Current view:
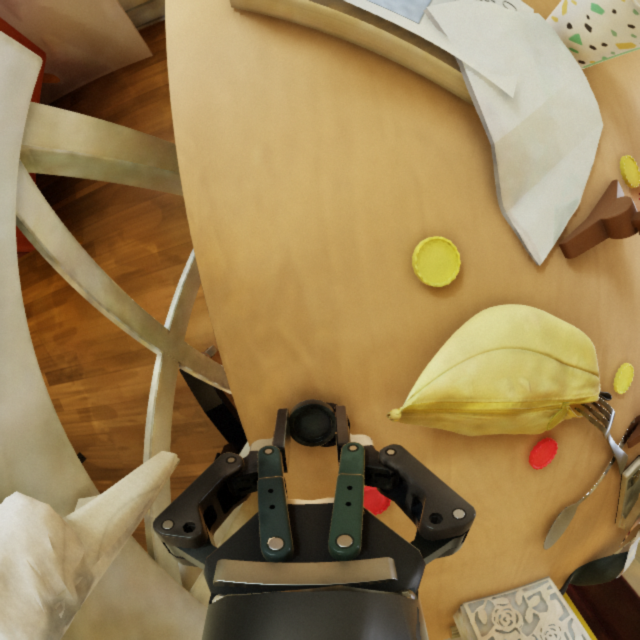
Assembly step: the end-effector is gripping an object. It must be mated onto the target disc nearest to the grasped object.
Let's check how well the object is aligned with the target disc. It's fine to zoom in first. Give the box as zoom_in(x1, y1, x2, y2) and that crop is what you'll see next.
zoom_in(250, 360, 370, 480)
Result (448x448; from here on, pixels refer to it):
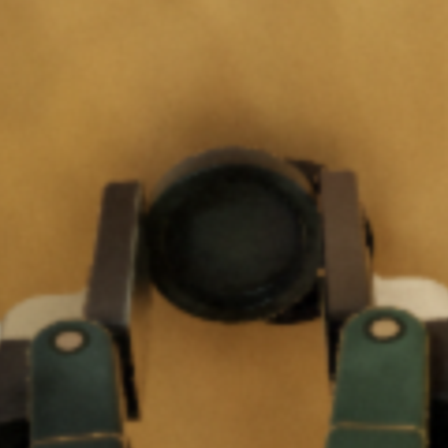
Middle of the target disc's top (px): (286, 253)
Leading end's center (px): (232, 226)
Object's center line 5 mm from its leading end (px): (233, 240)
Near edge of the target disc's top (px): (281, 175)
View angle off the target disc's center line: 30.1 deg
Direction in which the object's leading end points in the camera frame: [-0.05, -0.19, 0.98]
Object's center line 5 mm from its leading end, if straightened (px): (233, 240)
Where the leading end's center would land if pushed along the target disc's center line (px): (232, 218)
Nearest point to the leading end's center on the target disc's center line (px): (287, 262)

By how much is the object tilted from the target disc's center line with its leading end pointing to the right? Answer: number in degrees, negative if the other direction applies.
-0.8

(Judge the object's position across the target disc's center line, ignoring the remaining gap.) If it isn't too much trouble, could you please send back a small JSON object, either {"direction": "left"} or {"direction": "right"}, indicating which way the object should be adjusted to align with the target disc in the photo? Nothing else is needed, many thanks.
{"direction": "right"}

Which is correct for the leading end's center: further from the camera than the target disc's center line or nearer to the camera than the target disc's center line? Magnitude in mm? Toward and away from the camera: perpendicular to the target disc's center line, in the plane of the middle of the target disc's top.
8.0 mm nearer
